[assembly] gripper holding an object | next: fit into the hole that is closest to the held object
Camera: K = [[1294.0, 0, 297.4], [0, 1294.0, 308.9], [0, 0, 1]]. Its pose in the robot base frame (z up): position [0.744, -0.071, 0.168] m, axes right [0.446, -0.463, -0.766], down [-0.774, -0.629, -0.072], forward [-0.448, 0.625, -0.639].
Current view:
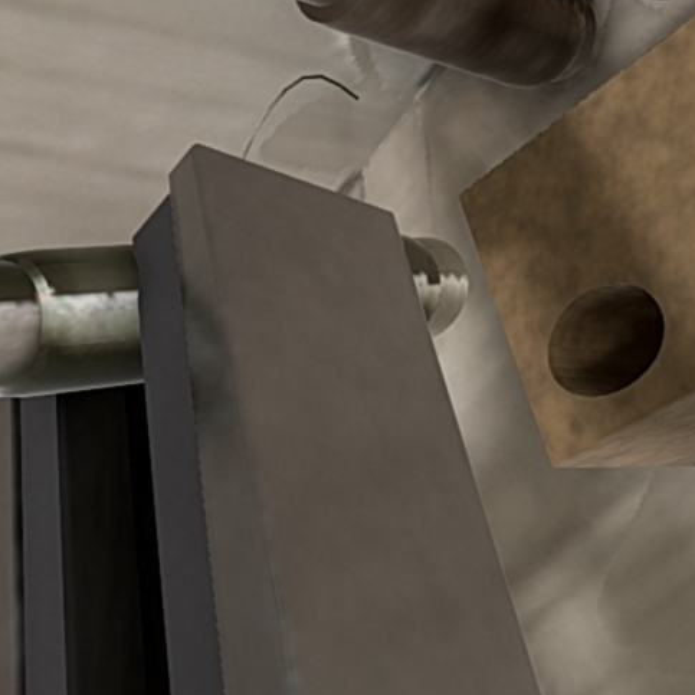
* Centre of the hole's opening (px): (603, 340)
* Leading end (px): (418, 290)
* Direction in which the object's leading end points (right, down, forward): [0.72, -0.07, 0.69]
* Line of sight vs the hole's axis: 36.9°
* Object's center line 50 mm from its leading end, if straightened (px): (23, 245)
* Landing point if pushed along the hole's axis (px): (576, 308)

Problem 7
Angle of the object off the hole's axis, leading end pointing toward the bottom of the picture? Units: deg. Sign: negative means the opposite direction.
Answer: -7.9

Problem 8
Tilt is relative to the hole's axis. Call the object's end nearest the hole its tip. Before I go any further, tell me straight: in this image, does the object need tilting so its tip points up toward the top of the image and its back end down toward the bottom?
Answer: No

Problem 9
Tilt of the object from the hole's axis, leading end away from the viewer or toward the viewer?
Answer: Away

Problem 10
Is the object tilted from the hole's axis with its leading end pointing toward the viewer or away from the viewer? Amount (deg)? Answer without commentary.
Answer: Away, 4.3°

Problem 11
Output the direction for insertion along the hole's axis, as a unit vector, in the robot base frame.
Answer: [0.00, 0.00, -1.00]

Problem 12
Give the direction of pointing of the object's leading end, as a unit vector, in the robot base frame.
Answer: [0.07, 0.14, -0.99]

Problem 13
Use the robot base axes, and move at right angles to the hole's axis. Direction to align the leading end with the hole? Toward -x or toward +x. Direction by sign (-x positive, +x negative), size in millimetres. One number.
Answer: 0

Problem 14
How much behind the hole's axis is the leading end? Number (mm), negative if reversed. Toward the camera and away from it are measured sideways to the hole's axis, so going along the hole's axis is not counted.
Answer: 5
